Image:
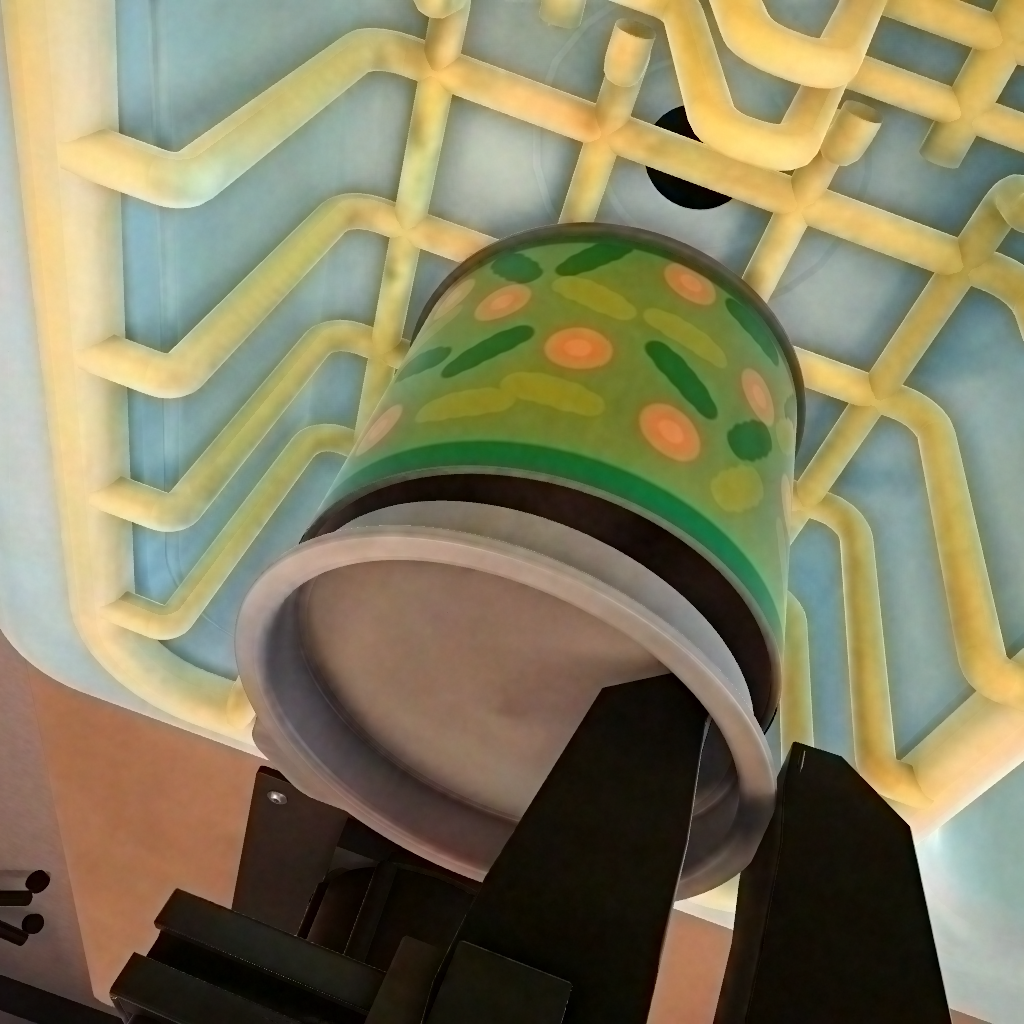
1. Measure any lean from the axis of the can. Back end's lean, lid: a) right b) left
b
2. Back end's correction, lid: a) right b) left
a
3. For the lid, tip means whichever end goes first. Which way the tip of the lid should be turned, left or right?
It should be turned to the left.
